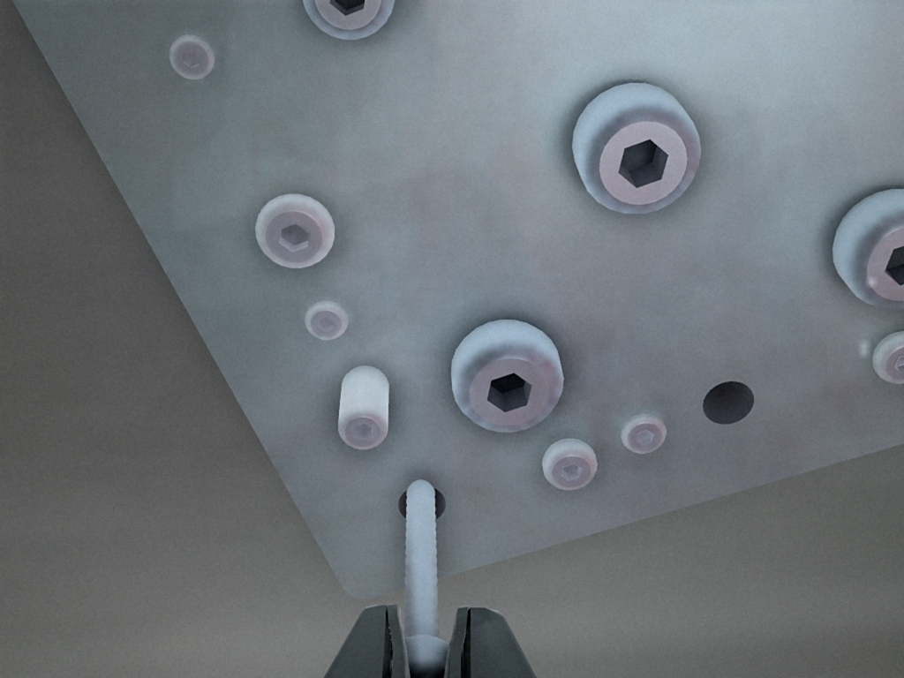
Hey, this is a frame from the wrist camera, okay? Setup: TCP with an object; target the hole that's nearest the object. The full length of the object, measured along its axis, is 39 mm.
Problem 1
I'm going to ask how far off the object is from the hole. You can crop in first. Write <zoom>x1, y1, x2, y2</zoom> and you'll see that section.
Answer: <zoom>230, 308, 600, 678</zoom>
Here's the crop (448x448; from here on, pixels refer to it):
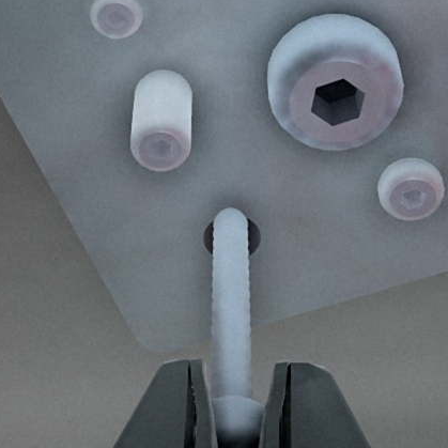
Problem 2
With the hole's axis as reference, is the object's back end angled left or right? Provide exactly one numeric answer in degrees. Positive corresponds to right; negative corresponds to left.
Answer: 0
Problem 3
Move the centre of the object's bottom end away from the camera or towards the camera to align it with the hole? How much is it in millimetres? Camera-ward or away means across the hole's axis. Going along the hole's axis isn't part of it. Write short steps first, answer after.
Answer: Leading end at (230,220), hole at (232,238)
Gap along the axis ≈ 1.5 mm
Pushed straight in, it lands at (230,211)
Its miss has a component of 26.9 px towards the camera
Scale that way ≈ 7.7 px/mm
Offset = 26.9 / 7.7 = 3.5 mm
So: away, 3.5 mm
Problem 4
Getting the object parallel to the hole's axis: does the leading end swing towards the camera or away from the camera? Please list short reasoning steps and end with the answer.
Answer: If it were straight, the object would be seen about 38° from end-on
It's seen about 28° from end-on
Its back end leans 38 - 28 = 10° towards the camera, so its leading end points away from the camera
So: towards
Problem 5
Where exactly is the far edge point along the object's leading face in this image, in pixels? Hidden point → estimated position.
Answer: (230,235)
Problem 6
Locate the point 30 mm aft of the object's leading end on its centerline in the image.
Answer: (231,400)
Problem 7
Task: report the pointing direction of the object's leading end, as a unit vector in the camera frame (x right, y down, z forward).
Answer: [-0.03, -0.35, 0.94]
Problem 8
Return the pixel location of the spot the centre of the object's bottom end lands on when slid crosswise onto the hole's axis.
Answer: (232,247)
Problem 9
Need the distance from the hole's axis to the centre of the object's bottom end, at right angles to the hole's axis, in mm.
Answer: 3.5 mm
